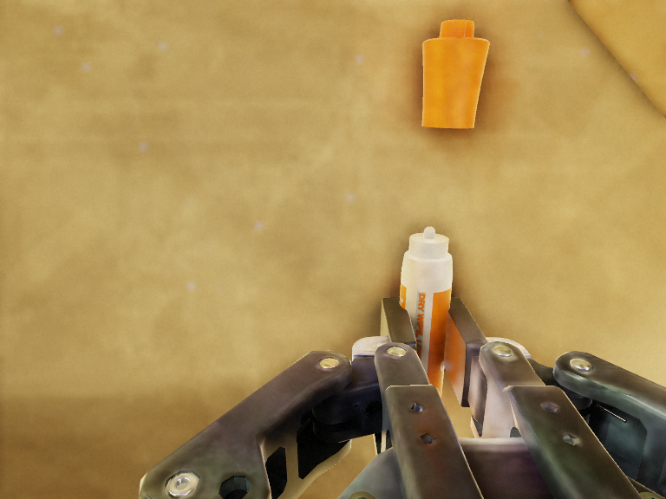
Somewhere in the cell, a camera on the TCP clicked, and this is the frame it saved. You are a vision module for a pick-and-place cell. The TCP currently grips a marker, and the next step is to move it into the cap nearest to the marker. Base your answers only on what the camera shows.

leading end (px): (430, 226)
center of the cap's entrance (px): (447, 126)
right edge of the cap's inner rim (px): (471, 127)
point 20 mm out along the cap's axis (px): (441, 191)
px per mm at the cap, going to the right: 3.4
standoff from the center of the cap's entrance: 0.0320 m
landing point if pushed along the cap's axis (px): (439, 126)
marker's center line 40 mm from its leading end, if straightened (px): (419, 334)

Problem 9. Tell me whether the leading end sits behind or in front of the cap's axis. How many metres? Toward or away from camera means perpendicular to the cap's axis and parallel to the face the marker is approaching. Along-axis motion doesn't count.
Can't tell exactly from this view: somewhere between 0.0090 m in front and 0.0120 m behind. A closer look or another angle would help.
